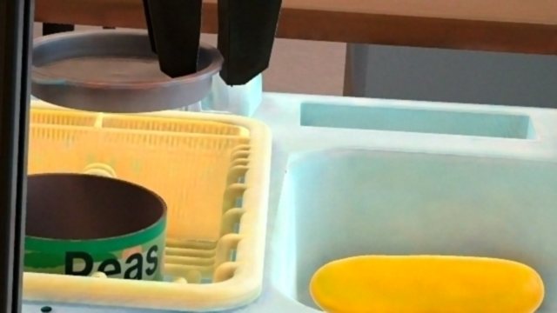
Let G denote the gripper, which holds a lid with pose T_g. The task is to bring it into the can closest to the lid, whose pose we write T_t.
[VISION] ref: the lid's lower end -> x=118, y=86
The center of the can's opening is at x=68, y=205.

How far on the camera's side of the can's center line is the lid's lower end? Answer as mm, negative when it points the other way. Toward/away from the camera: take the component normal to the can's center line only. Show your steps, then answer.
Bottom at x=118, y=86, can at x=68, y=205
Gap along the axis ≈ 41.4 mm
Pushed straight in, it lands at x=113, y=209
Its miss has a component of 2.2 px closer to the camera
Scale that way ≈ 1.07 px/mm
Offset = 2.2 / 1.07 = 2.1 mm
=> 2.1
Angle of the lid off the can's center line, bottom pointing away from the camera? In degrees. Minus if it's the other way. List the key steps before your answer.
If it were straight, the lid would be seen about 73° from end-on
It's seen about 74° from end-on
Its top leans 74 - 73 = 1° farther from the camera, so its bottom points closer to the camera
=> -1
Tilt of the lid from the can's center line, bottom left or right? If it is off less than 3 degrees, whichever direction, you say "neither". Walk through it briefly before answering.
Bottom at x=118, y=86
10 mm back along its center line: x=119, y=55
If it were straight, that would be at x=120, y=56
The difference has a component of 0.7 px left
At about 3.2 px/mm, that's 0.7 / 3.2 = 0.2 mm
Its top leans asin(0.2 / 10) = 1° that way, so its bottom points right
=> neither
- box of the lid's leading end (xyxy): [25, 61, 211, 113]
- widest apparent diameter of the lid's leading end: 187 px
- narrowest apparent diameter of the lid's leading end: 52 px
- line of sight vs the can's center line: 70 degrees
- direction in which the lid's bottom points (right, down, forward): [-0.04, 0.95, 0.31]
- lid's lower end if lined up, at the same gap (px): x=72, y=82
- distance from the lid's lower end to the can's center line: 14.8 mm
